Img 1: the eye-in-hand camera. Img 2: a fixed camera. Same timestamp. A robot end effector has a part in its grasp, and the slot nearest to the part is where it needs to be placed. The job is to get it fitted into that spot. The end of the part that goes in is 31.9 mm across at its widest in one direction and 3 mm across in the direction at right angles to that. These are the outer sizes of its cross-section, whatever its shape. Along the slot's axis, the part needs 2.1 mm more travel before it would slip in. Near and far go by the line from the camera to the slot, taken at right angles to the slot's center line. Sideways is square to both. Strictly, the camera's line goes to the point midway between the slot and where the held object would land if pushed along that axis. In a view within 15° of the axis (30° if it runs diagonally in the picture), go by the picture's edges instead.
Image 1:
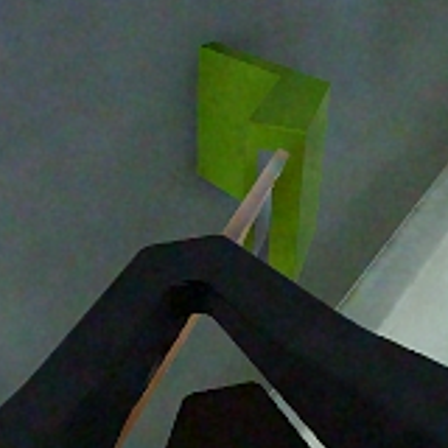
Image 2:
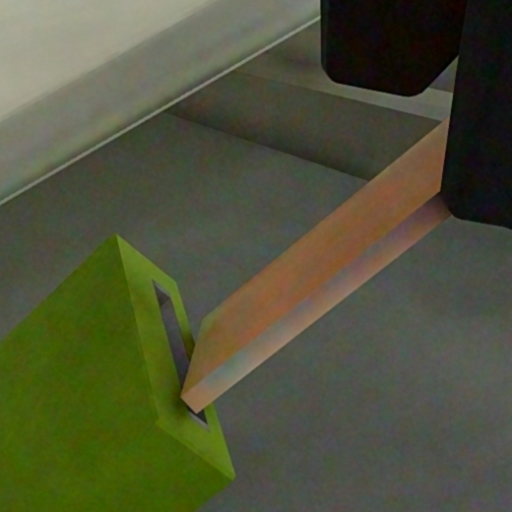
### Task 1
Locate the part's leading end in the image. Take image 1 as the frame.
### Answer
(258, 200)
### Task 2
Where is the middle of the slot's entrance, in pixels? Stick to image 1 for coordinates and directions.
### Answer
(262, 213)
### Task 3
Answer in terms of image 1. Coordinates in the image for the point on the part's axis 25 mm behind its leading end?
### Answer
(219, 262)
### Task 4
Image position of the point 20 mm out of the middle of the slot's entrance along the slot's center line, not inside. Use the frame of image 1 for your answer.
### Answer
(237, 263)
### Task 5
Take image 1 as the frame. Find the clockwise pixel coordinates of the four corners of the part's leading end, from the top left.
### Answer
(278, 147), (290, 154), (239, 247), (229, 241)
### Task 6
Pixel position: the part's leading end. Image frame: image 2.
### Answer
(198, 362)
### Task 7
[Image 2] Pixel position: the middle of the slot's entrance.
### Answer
(178, 348)
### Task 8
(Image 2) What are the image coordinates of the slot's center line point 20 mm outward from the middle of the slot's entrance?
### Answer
(282, 257)
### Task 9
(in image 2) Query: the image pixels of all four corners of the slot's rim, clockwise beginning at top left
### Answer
(153, 284), (170, 297), (207, 424), (187, 410)
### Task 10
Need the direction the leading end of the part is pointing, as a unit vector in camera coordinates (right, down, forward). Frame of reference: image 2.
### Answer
[-0.68, 0.62, 0.38]
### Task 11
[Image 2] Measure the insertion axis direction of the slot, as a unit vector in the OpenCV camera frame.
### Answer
[-0.66, 0.65, 0.38]
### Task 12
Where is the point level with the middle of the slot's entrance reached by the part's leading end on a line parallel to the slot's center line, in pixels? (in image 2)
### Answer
(187, 371)
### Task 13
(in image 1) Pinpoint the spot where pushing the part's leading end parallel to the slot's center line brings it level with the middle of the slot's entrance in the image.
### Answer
(260, 196)
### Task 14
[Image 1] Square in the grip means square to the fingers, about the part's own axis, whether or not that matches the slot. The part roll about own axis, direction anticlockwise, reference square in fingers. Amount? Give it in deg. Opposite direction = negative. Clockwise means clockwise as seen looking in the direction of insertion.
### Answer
-28
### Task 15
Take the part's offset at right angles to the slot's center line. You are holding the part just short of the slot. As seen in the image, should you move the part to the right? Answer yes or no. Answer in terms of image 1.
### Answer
Yes
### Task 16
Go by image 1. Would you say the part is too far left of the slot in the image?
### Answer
Yes
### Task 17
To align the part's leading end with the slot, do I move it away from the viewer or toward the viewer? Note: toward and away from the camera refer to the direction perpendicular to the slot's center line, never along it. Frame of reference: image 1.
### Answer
away
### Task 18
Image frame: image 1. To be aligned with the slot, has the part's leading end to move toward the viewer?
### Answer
no
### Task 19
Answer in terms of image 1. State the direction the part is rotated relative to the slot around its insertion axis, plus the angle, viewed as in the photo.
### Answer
clockwise, 21°
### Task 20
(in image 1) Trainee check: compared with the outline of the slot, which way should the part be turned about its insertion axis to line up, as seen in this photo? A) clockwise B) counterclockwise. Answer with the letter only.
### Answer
B
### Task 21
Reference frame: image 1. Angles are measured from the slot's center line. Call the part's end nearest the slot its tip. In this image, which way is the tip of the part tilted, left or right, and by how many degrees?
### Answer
Right, 2 degrees
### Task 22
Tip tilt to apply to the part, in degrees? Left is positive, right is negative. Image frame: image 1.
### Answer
+2°
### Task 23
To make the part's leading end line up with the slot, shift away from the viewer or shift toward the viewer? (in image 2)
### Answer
away
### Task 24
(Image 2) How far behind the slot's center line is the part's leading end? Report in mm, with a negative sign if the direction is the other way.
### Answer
-4
